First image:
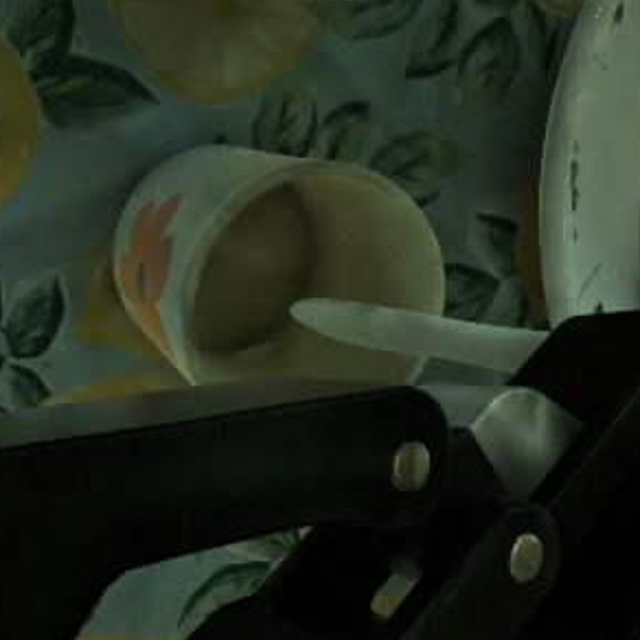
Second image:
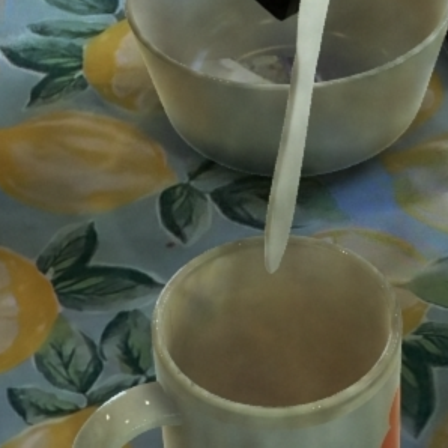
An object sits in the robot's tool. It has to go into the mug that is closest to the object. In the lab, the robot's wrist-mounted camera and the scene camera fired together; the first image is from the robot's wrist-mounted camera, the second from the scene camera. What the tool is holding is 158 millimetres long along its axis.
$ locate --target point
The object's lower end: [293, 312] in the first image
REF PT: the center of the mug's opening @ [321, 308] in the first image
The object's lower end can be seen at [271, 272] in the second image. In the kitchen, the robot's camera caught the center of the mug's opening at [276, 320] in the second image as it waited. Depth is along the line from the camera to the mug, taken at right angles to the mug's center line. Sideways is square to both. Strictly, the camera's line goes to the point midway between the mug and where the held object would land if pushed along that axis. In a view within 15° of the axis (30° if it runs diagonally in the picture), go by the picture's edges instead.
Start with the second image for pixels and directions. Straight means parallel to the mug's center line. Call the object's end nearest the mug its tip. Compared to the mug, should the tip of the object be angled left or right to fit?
Right.
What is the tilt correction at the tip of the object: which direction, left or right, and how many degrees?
Right, 9°
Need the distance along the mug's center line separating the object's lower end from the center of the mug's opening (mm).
9.7 mm
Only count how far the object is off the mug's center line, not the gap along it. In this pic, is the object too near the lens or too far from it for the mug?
Too far
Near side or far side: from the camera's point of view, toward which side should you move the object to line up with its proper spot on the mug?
Near side
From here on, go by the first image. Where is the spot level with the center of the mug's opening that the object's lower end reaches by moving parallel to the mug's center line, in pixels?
[279, 304]
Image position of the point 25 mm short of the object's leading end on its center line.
[337, 319]
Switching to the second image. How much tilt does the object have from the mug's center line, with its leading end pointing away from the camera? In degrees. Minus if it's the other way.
+1
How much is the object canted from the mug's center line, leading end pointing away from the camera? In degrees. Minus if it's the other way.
+1
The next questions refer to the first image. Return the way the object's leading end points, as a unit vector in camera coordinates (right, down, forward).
[-0.37, -0.07, 0.93]
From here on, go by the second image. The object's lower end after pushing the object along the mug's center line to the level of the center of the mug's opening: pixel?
[272, 293]
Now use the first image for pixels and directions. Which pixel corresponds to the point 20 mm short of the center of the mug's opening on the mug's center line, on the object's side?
[352, 324]
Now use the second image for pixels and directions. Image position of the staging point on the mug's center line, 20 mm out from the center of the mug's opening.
[274, 276]
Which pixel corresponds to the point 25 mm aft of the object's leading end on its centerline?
[280, 217]
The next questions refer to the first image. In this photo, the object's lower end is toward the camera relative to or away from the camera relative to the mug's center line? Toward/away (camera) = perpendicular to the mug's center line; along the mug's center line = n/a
toward
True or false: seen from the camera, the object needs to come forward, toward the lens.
False
